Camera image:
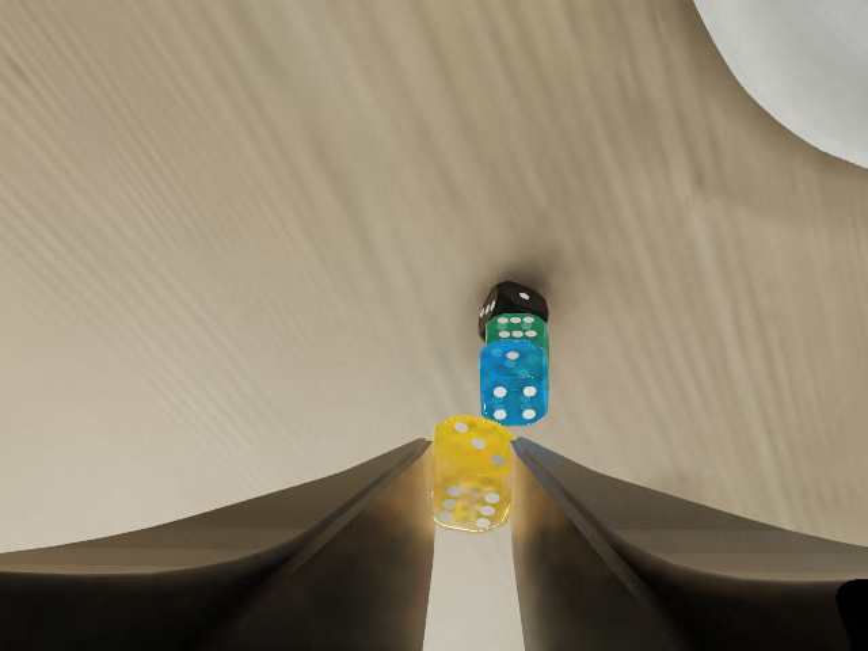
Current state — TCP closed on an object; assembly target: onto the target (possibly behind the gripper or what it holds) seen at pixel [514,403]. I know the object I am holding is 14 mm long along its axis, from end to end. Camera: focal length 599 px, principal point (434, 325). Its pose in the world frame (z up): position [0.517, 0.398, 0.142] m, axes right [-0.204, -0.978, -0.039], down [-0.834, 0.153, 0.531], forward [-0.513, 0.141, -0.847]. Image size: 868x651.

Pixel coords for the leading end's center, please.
(469, 443)

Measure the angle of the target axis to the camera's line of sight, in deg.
40

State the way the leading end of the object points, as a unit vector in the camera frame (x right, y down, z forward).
[0.05, -0.54, 0.84]

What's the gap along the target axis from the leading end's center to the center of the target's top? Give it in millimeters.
17.9 mm

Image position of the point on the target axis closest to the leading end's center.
(522, 467)

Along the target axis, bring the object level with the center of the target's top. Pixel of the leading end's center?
(468, 381)

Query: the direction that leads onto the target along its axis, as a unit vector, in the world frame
[0.00, 0.00, -1.00]

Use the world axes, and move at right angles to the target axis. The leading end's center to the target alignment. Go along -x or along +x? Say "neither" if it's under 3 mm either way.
-x

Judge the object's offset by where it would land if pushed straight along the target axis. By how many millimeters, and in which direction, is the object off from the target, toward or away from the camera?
6.3 mm toward the camera

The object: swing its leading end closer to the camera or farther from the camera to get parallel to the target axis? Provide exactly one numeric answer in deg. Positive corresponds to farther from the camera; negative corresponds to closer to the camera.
+1

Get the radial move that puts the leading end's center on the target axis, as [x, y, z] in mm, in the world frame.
[-7.2, -8.4, 0.0]

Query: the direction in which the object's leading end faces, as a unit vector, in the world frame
[0.01, -0.02, -1.00]

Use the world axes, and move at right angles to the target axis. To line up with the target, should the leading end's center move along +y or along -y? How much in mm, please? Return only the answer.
8.4 mm -y
